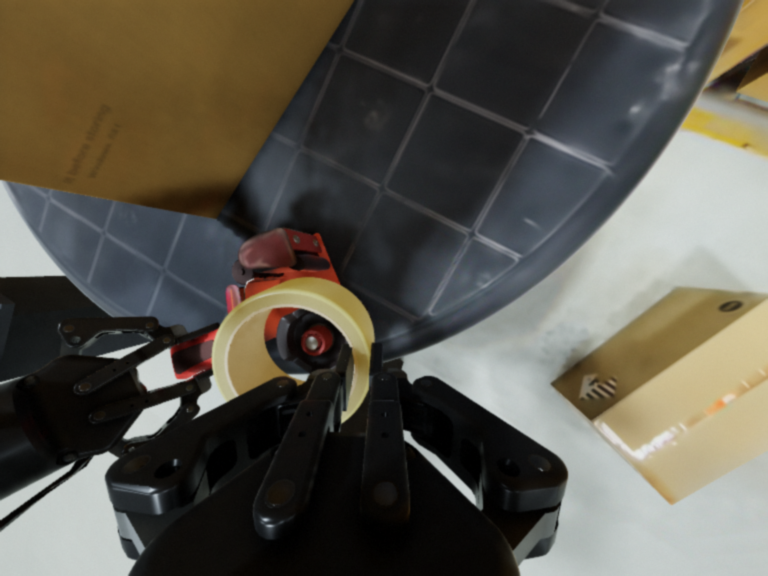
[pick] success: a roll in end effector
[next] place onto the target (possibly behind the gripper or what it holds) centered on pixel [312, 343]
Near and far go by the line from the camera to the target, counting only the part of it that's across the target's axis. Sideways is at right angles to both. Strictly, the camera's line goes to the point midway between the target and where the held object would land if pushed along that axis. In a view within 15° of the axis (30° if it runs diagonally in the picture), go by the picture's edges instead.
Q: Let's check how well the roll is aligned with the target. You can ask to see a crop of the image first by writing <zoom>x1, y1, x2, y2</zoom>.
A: <zoom>200, 240, 400, 440</zoom>
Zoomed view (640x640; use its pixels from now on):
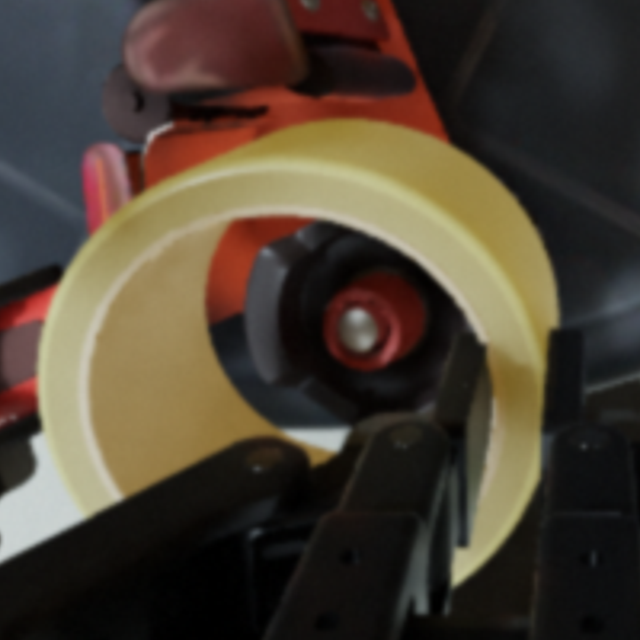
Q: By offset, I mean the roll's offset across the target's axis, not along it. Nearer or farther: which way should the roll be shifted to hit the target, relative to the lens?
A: Farther
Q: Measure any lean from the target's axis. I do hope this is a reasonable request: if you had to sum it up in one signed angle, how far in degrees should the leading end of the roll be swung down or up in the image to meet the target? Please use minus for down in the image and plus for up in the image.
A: -11.0°
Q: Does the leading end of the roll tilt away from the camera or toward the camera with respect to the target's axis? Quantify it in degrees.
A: 6.4 deg away
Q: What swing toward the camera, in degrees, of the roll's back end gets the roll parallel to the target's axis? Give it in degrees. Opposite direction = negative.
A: -6.4
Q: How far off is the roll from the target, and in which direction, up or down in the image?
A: 3.6 mm up
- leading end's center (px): [360, 313]
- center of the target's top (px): [361, 329]
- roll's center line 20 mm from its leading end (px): [337, 347]
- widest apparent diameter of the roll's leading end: 399 px
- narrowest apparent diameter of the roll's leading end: 368 px
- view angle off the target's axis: 30.8 deg
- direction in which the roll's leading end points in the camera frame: [-0.01, -0.19, 0.98]
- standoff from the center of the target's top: 10.3 mm
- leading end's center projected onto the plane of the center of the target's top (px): [378, 302]
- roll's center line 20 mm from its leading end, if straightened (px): [319, 338]
